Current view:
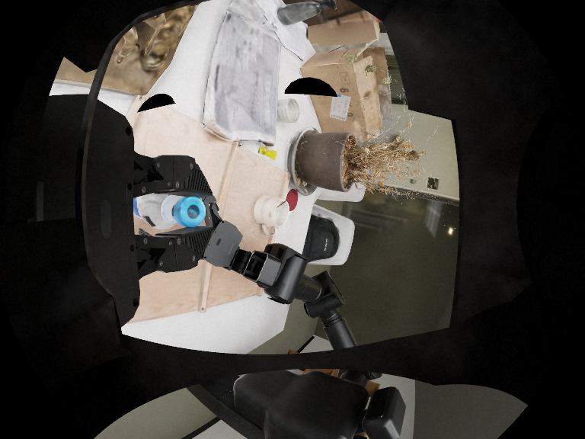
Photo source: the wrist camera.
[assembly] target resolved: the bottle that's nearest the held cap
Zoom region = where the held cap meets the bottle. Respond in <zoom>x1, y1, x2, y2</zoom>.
<zoom>130, 160, 230, 260</zoom>
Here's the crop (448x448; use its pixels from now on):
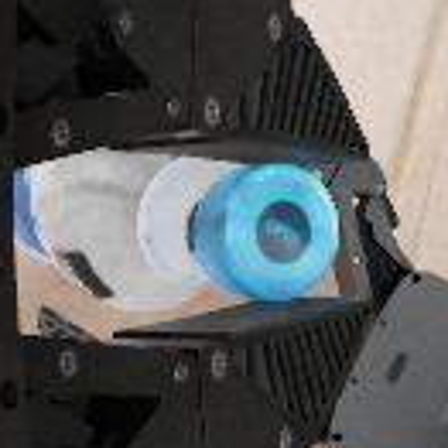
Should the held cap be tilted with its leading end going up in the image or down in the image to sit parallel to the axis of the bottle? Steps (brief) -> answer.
Leading end at (252,232)
10 mm back along its center line: (270,232)
If it were straight, that would be at (274,240)
The difference has a component of 6.1 px up in the image
At about 4.46 px/mm, that's 6.1 / 4.46 = 1.4 mm
Its rear end leans asin(1.4 / 10) = 8° that way, so its leading end points down in the image
Answer: Up
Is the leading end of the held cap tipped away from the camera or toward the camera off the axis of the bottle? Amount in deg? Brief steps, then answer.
Leading end at (252,232)
10 mm back along its center line: (270,232)
If it were straight, that would be at (274,240)
The difference has a component of 5.9 px toward the camera
At about 3.57 px/mm, that's 5.9 / 3.57 = 1.7 mm
Its rear end leans asin(1.7 / 10) = 10° that way, so its leading end points away from the camera
Answer: Away, 10°
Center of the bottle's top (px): (223,230)
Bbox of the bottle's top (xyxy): [180, 179, 265, 280]
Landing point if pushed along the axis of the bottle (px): (225,222)
